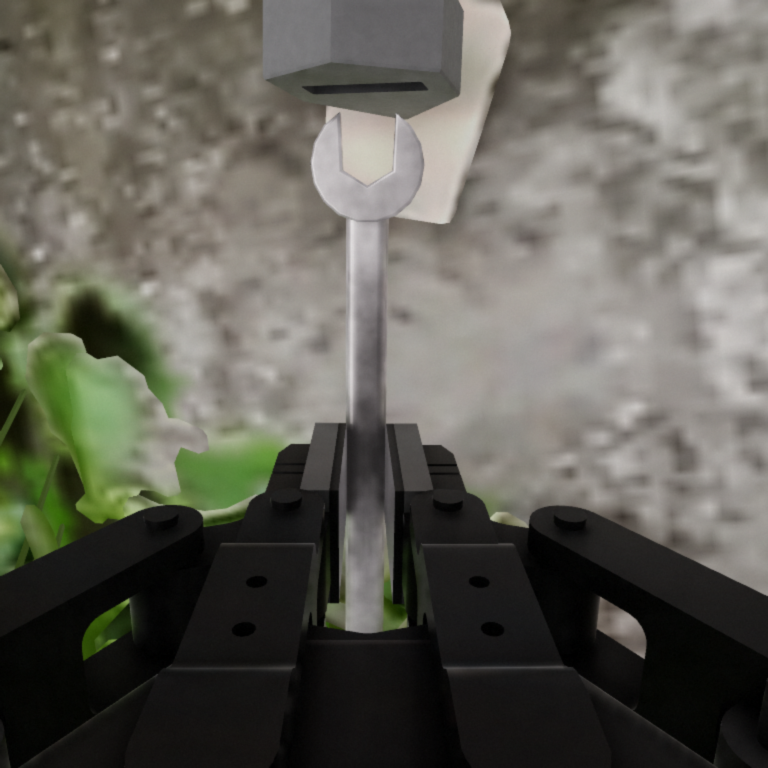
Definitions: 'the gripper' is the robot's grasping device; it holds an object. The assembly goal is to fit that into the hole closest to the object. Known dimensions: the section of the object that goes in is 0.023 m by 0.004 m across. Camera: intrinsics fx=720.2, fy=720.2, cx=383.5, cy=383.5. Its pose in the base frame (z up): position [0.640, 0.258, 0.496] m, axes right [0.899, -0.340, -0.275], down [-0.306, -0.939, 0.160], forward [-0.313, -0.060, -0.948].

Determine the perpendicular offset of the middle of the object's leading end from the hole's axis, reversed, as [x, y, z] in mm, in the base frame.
[-4.6, 1.9, -13.0]

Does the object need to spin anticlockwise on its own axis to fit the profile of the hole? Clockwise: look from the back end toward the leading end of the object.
Yes

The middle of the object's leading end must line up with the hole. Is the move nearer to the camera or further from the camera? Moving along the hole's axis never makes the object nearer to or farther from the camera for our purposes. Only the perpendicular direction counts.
Further

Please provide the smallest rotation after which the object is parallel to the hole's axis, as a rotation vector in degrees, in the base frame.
[-2, 1, 0]

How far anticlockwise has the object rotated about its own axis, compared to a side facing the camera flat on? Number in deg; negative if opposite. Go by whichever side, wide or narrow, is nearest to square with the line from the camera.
1

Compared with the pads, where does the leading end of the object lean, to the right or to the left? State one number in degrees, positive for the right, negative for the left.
0

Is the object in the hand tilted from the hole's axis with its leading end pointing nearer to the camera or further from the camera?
Nearer
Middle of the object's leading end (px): (368, 113)
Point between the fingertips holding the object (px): (366, 477)
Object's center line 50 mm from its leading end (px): (366, 359)
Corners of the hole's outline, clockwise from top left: (300, 86), (421, 81), (429, 90), (313, 94)
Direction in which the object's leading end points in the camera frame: [0.01, -0.98, -0.21]
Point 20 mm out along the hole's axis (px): (362, 183)
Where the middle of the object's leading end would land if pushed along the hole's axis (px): (369, 72)
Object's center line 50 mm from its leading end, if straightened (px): (362, 360)
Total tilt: 2°
